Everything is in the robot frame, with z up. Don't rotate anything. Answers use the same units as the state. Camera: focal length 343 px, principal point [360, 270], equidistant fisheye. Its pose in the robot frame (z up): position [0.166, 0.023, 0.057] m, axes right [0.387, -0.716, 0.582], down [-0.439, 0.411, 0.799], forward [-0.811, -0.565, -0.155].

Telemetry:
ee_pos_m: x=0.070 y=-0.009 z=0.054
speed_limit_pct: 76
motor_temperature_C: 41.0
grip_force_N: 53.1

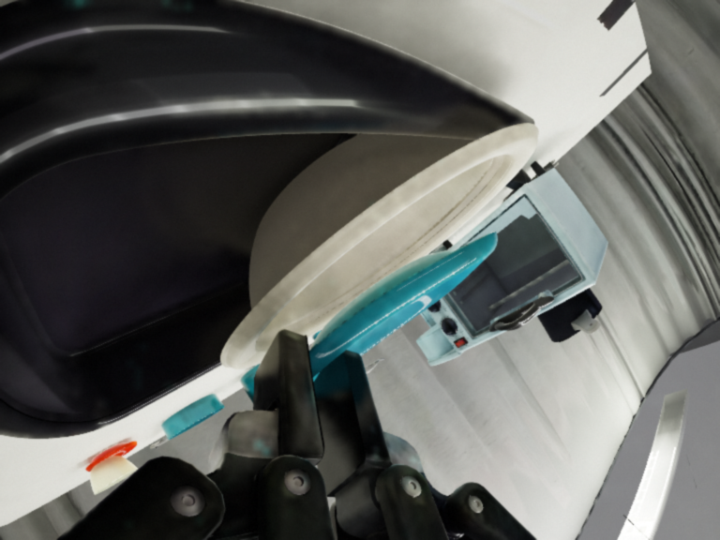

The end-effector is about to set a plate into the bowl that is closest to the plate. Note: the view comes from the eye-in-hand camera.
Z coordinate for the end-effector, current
0.054 m
